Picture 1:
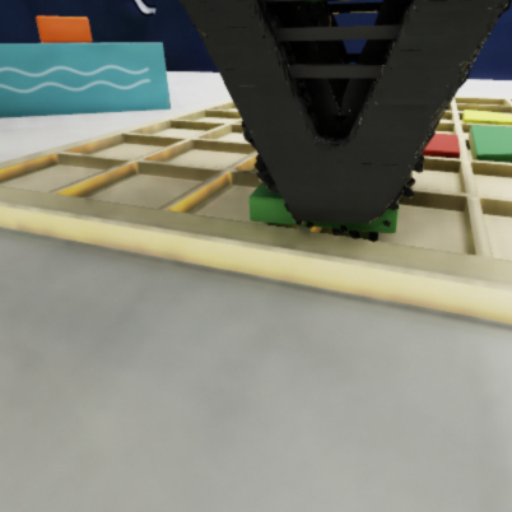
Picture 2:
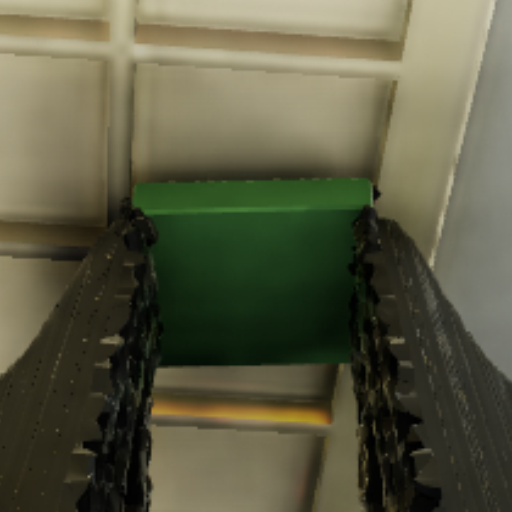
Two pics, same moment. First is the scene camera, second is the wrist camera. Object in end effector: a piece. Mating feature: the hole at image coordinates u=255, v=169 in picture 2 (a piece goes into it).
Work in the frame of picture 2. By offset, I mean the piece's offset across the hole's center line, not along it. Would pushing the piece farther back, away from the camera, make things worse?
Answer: Yes
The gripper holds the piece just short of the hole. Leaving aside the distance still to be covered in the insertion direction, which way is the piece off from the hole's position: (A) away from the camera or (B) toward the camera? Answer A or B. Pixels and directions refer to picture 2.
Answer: A
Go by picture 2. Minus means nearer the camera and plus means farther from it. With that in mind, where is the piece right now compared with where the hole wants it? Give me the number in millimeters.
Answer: +12.9 mm
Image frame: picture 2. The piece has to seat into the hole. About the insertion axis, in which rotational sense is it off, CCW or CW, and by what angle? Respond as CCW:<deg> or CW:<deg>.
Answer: CCW:6
